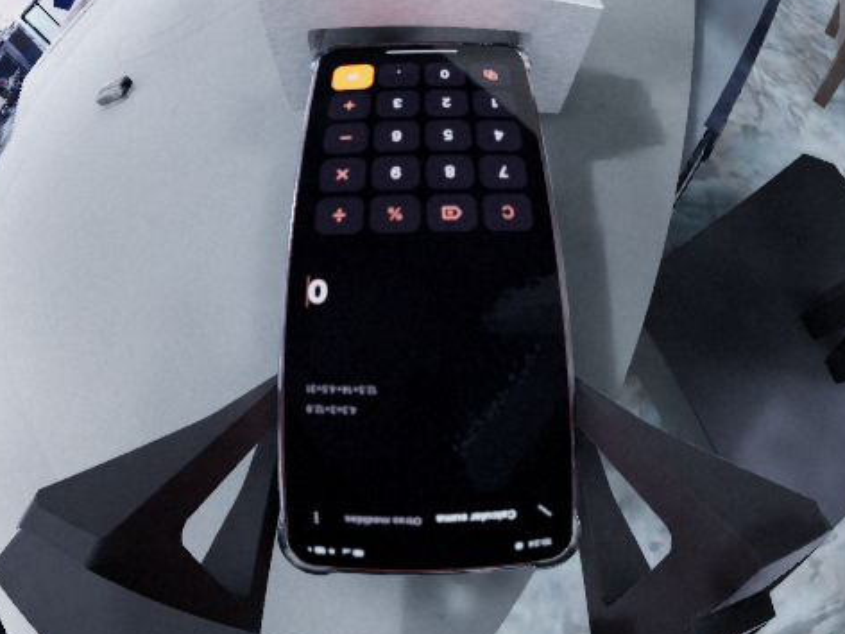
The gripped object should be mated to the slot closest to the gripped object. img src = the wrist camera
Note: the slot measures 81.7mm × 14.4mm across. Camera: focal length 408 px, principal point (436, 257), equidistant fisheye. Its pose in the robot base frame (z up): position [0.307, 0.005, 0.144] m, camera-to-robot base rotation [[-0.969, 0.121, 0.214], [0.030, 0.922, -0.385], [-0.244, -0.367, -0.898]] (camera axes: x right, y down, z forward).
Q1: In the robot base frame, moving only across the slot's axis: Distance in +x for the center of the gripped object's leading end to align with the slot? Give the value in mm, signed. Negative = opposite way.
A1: -0.4
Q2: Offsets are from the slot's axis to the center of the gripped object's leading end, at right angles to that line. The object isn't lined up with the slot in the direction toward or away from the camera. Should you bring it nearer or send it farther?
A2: Nearer
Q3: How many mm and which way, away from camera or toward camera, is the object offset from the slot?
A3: 1.7 mm away from the camera.
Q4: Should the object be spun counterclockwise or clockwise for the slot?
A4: Clockwise
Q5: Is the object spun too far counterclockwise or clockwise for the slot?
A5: Counterclockwise
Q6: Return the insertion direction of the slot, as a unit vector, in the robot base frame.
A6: [0.01, -1.00, 0.00]
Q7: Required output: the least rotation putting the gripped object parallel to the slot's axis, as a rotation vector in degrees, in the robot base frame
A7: [4, 0, 2]
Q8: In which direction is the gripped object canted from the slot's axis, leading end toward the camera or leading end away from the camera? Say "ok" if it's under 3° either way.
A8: toward
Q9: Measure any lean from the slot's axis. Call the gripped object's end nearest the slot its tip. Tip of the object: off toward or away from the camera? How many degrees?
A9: Toward, 4°
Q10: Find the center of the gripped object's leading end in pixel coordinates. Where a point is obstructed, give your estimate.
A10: (420, 46)
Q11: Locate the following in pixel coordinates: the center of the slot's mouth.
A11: (420, 41)
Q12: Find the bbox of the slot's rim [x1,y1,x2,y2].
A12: [305, 30, 534, 61]
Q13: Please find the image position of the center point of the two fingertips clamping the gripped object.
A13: (428, 394)
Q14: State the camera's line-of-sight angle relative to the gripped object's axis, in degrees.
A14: 42°
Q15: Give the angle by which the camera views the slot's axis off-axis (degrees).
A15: 37°
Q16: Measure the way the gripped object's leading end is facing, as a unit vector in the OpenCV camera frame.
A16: [-0.03, -0.95, 0.32]
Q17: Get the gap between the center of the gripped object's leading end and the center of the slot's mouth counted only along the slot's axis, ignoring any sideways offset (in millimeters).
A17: 1.2 mm
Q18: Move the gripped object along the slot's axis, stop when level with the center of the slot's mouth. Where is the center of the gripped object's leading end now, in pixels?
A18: (420, 45)
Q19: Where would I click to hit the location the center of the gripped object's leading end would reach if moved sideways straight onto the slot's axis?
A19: (420, 43)
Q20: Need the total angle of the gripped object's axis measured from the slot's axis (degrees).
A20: 4°
